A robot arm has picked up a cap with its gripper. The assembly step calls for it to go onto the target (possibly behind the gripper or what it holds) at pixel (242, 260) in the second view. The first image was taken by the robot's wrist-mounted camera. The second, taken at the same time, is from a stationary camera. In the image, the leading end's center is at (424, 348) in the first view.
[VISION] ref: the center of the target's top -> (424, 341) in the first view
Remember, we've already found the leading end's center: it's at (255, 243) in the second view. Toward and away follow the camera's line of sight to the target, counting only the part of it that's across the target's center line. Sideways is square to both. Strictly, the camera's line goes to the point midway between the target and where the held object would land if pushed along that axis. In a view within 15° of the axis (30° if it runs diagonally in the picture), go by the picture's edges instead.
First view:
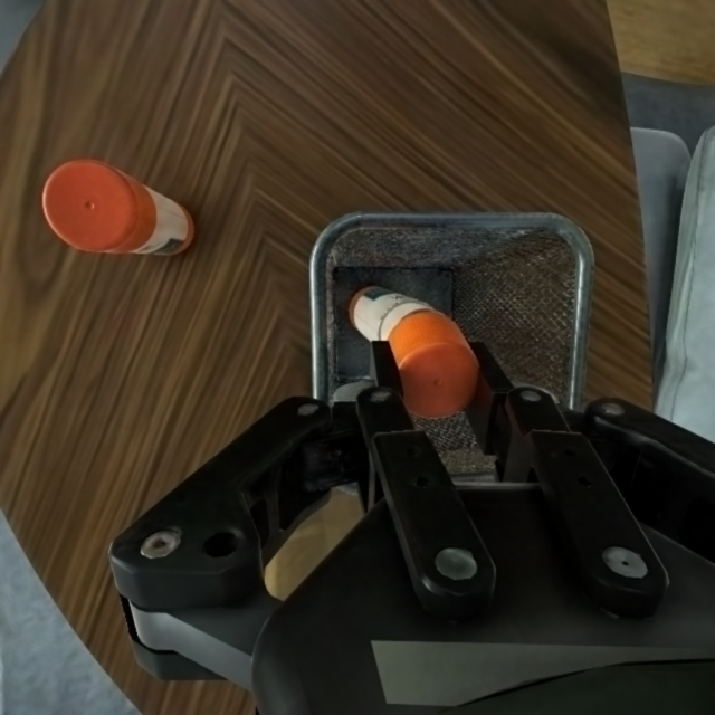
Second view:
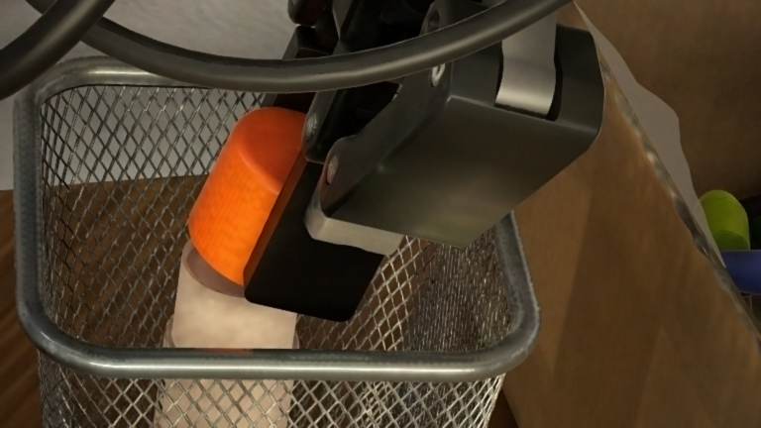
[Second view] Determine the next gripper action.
Swing the cap's tail end 15 degrees left and 4 degrees away from the camera, pivoting on its leading end. Move the cap 1.9 mm left and 1.3 mm away from the camera. Then push it straight on.
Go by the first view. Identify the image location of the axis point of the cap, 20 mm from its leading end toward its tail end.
(435, 375)
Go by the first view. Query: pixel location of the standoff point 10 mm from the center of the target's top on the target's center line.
(432, 346)
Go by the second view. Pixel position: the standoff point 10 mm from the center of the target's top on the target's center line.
(248, 219)
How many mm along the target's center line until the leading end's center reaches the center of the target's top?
5.4 mm
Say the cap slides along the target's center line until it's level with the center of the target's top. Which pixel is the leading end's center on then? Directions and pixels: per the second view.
(252, 265)
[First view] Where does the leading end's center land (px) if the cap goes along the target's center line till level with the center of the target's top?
(419, 346)
